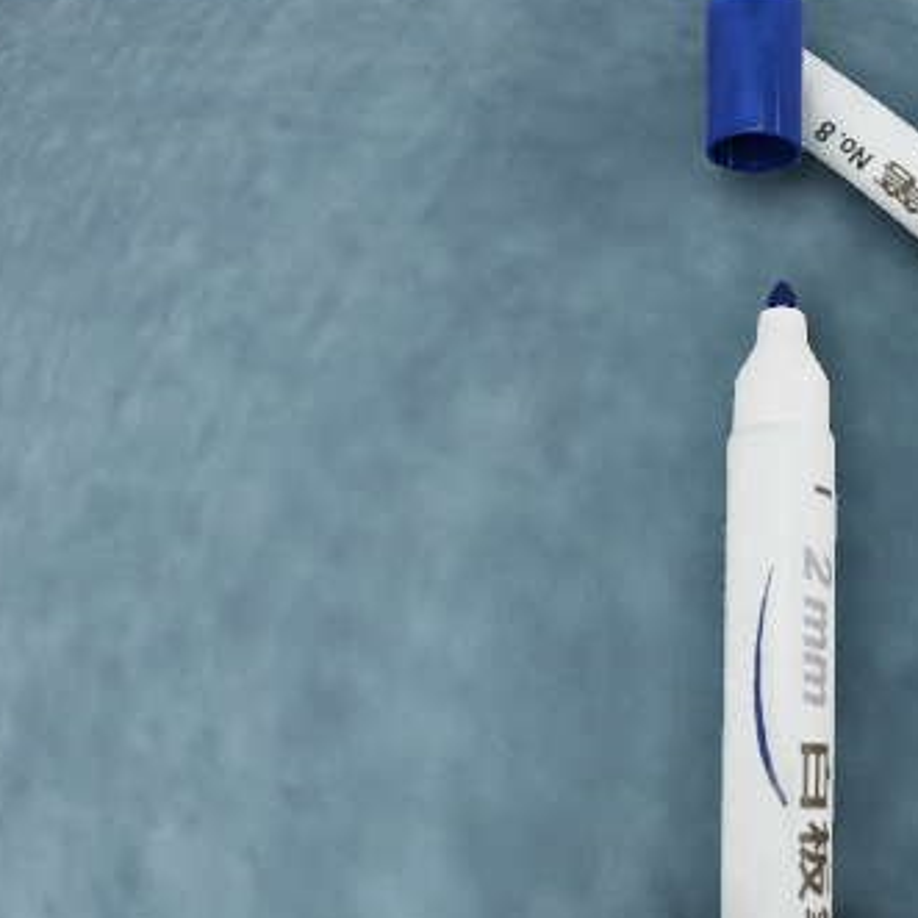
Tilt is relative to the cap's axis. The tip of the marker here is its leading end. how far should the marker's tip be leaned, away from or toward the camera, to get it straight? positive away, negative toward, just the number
-10°
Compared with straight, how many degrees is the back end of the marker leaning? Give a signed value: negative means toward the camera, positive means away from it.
-10°
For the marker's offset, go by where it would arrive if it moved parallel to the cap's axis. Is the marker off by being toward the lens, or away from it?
Toward the lens, 2.3 mm.
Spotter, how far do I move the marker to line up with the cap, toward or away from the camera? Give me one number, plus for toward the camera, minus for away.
-2.3 mm
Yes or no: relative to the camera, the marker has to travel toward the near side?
No
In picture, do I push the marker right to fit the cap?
No
